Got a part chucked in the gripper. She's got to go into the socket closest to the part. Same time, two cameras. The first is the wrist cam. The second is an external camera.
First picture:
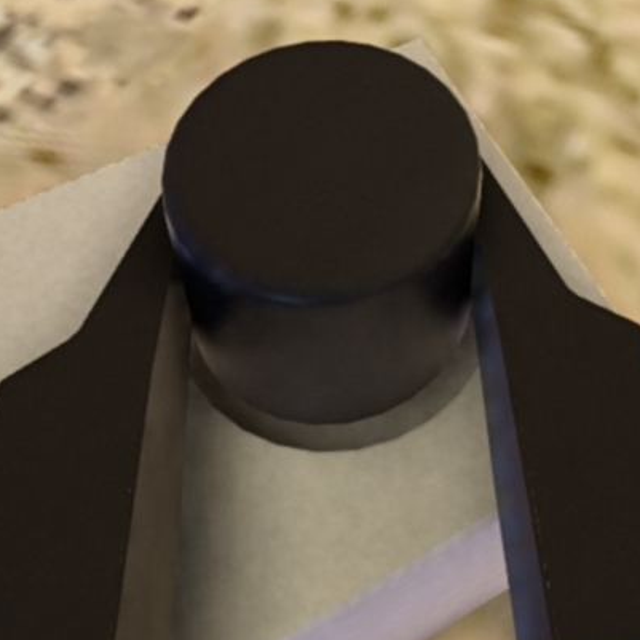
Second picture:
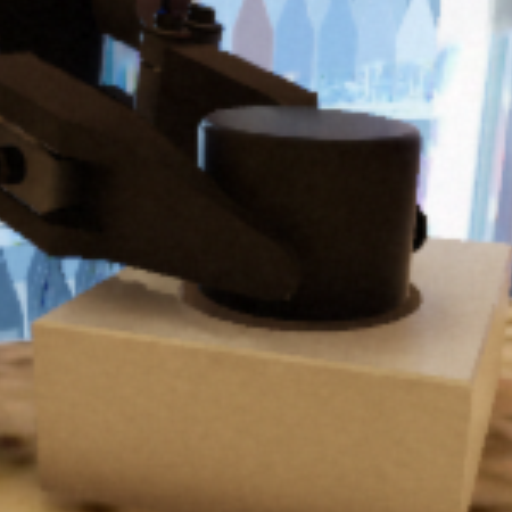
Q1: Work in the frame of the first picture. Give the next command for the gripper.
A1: It's lined up and straight, so guide it straight in.

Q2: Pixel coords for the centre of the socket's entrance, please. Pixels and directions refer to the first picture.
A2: (336, 287)

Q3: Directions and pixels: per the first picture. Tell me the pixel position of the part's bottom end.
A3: (331, 285)

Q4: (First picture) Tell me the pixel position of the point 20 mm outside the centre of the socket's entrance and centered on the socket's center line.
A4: (328, 183)

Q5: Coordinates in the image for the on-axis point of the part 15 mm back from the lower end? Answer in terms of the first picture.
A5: (325, 206)

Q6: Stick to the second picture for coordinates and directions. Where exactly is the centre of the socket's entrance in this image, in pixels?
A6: (300, 290)

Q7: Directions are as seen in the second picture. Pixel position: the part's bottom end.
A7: (302, 285)

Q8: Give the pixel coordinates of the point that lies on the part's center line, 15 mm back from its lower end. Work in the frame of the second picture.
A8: (308, 185)

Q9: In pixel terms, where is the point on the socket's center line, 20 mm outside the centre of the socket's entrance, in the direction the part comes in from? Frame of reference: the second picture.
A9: (306, 154)

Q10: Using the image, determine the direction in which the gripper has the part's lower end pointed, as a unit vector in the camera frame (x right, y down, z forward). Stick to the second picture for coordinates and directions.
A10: [-0.05, 0.94, 0.33]

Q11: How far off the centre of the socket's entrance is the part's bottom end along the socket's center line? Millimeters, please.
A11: 0.6 mm

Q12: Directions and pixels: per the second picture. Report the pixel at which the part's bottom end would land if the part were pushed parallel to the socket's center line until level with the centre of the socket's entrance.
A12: (302, 289)

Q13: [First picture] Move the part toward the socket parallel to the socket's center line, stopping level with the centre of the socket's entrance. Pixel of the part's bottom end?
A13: (332, 288)

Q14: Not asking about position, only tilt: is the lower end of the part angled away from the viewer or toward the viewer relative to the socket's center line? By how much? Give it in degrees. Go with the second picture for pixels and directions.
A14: 0.8° away

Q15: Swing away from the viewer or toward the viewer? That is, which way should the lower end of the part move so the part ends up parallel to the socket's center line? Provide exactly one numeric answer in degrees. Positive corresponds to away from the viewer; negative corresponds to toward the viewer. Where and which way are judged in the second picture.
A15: -0.8

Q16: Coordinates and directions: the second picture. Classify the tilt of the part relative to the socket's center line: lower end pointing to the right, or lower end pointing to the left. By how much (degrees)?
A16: 0.7° left
